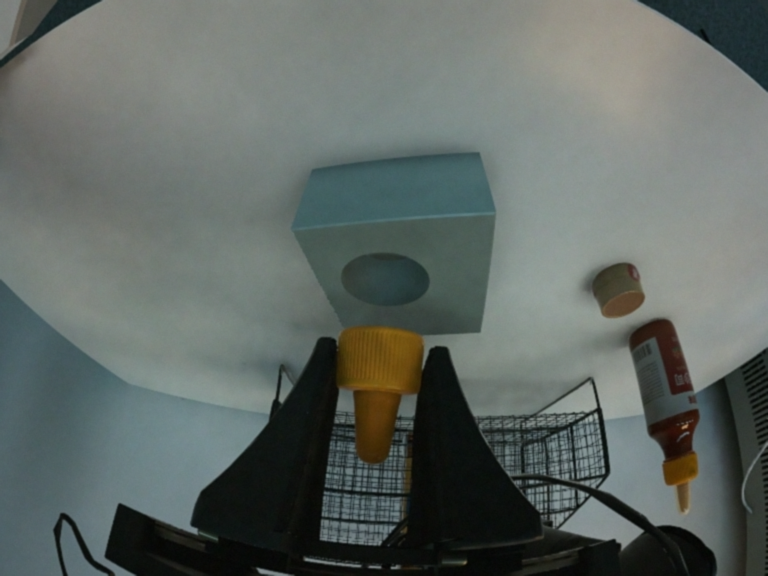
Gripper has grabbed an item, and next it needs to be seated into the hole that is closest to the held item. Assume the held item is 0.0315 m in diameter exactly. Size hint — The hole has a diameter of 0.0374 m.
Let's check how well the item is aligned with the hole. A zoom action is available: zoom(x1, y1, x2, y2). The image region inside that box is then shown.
zoom(220, 206, 590, 576)
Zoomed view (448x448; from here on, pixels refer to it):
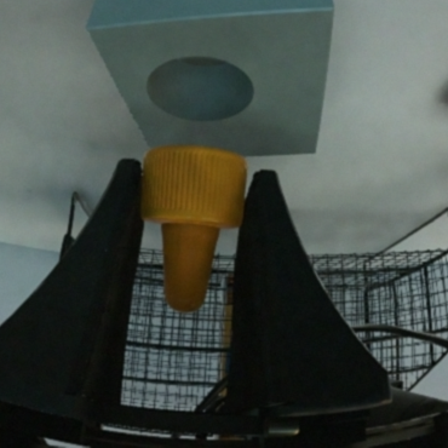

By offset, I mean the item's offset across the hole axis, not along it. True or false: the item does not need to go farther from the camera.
False

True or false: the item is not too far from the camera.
True

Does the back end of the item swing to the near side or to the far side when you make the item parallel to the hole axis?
near side

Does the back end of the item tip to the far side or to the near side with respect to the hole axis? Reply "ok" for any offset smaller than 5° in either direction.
far side

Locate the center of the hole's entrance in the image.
(199, 92)

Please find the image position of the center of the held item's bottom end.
(195, 159)

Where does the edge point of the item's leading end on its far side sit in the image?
(195, 169)

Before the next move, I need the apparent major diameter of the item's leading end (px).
104 px

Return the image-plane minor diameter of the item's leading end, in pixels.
25 px

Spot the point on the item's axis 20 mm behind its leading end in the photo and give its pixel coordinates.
(190, 224)

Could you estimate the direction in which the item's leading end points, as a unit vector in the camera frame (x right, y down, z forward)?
[0.07, -0.92, 0.37]

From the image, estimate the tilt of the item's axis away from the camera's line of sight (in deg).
77°

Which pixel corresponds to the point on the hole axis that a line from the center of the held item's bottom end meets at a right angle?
(194, 164)

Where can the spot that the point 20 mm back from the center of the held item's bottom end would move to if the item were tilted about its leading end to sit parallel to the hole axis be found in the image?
(191, 221)

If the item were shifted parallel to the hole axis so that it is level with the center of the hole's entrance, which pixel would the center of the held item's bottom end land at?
(201, 86)
